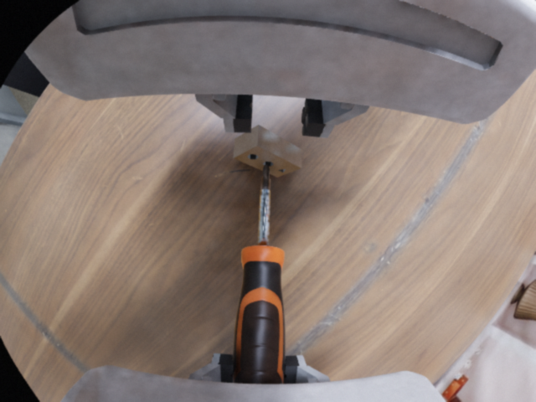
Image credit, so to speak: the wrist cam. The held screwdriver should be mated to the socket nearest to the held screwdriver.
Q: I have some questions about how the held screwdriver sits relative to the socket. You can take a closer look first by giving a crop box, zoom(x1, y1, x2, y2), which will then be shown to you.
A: zoom(210, 130, 310, 230)
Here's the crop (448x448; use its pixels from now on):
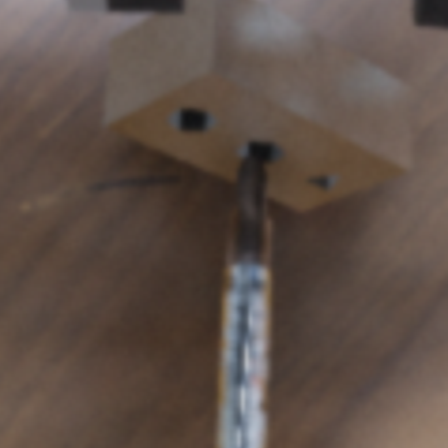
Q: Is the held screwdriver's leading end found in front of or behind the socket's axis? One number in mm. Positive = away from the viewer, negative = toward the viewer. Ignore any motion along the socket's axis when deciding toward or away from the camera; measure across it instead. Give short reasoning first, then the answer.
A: Leading end at (252,156), socket at (261,152)
Gap along the axis ≈ 0.1 mm
Pushed straight in, it lands at (252,156)
Its miss has a component of 3.9 px away from the viewer
Scale that way ≈ 2.37 px/mm
Offset = 3.9 / 2.37 = 1.6 mm
Answer: +1.6
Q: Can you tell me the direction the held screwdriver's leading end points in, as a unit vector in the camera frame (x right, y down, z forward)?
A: [0.03, -0.92, 0.39]
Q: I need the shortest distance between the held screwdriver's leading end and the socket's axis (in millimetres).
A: 2.3
